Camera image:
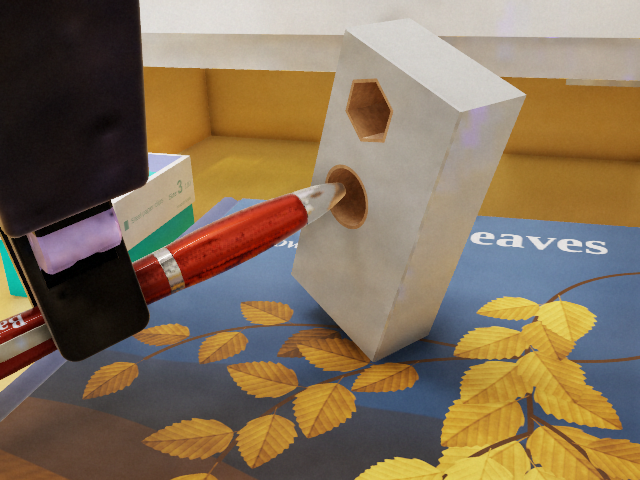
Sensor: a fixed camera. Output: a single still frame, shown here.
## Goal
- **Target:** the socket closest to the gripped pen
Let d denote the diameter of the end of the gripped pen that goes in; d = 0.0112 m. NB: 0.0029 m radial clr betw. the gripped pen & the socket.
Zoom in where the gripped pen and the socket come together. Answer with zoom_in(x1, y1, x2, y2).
zoom_in(230, 110, 390, 270)
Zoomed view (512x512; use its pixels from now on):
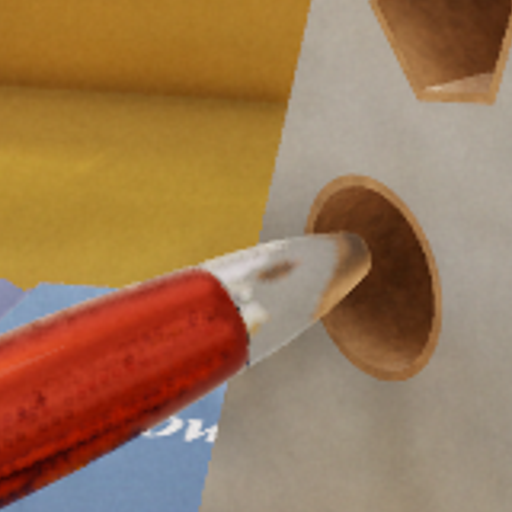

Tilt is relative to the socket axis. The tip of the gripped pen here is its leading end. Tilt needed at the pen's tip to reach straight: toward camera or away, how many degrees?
Away, 11°

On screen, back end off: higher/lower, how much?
Lower, 7°

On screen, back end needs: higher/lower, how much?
Higher, 7°

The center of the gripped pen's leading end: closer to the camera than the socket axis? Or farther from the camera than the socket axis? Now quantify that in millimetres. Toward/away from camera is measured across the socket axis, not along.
closer, 0.6 mm

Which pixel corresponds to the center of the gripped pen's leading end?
(360, 250)

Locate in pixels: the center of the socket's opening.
(371, 278)

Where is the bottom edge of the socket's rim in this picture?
(399, 369)

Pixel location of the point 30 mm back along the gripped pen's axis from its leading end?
(69, 389)

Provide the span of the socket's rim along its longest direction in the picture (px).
190 px

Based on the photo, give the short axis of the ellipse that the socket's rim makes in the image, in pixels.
114 px

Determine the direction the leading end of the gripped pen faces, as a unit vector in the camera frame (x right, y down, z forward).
[0.83, -0.41, 0.38]

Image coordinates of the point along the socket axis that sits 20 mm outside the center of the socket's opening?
(190, 336)

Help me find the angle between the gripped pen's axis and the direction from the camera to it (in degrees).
64°

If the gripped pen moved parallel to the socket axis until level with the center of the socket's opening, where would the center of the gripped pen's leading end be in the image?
(365, 249)

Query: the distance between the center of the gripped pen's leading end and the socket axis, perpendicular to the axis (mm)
2.7 mm
